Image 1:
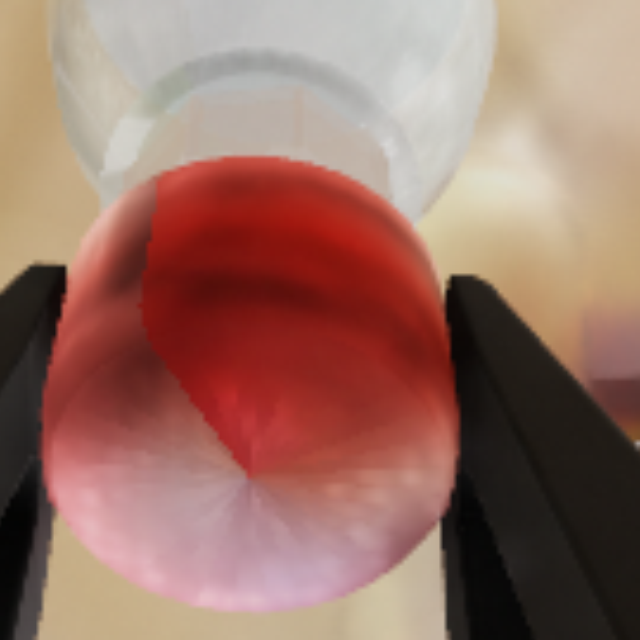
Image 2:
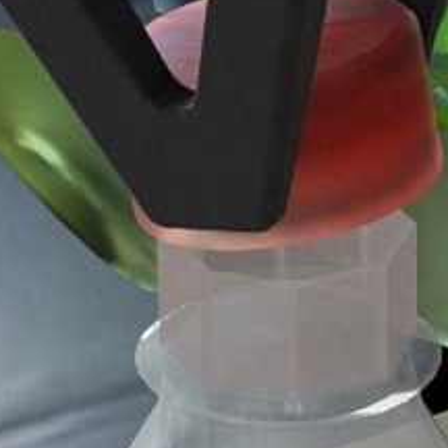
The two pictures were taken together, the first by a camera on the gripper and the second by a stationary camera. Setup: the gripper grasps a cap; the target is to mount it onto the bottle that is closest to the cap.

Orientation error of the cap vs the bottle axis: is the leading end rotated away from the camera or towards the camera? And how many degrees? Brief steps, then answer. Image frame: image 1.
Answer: If it were straight, the cap would be seen about 32° from end-on
It's seen about 42° from end-on
Its back end leans 42 - 32 = 10° away from the camera, so its leading end points towards the camera
Final answer: 10° towards
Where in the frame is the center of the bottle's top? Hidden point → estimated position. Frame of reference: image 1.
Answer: (255, 281)
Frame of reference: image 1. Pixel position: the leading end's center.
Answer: (256, 312)
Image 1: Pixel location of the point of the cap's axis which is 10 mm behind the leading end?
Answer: (253, 402)
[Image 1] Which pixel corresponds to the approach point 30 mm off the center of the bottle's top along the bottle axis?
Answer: (243, 522)
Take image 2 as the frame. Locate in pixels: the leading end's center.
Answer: (288, 184)
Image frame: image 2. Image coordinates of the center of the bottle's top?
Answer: (287, 228)
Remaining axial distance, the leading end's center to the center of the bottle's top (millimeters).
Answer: 5.2 mm
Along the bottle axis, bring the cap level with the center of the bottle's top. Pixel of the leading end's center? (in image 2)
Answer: (288, 229)
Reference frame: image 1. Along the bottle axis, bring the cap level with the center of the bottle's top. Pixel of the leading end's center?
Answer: (257, 279)
